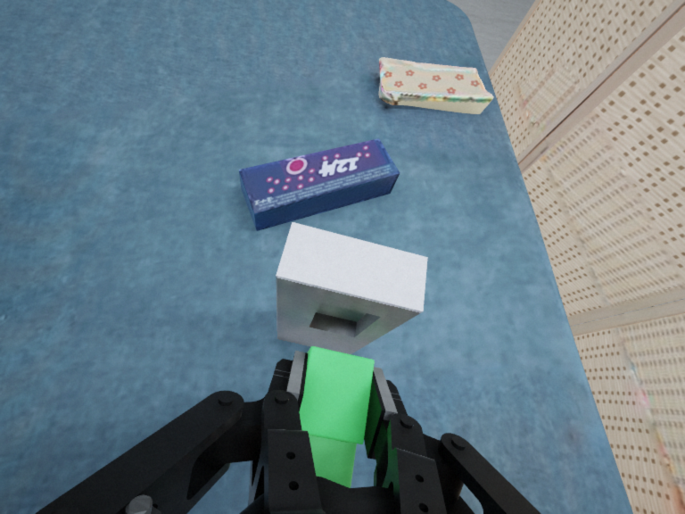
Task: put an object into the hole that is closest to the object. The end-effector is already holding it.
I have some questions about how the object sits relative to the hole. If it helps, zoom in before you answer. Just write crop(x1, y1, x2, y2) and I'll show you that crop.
crop(190, 190, 480, 480)
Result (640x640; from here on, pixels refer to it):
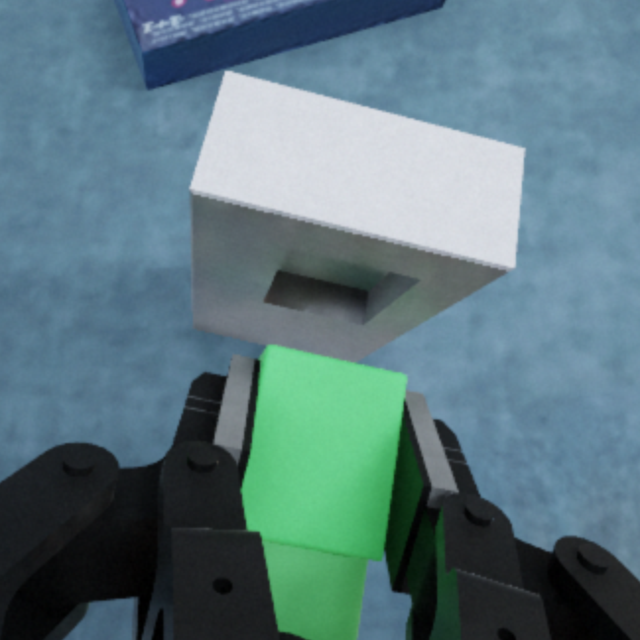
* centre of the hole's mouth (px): (330, 292)
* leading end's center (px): (315, 374)
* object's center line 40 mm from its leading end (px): (280, 553)
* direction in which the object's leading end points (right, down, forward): [0.18, -0.88, 0.43]
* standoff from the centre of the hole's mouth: 22.3 mm
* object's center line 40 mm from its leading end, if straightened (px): (280, 553)
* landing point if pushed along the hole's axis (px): (331, 288)
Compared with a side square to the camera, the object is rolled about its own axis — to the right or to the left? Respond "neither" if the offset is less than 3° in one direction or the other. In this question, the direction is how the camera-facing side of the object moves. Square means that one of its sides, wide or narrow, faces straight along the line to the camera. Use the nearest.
right
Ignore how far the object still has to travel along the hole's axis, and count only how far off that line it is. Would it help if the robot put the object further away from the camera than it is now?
Yes
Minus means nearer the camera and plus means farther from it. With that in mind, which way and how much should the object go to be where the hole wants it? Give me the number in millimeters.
+4.4 mm
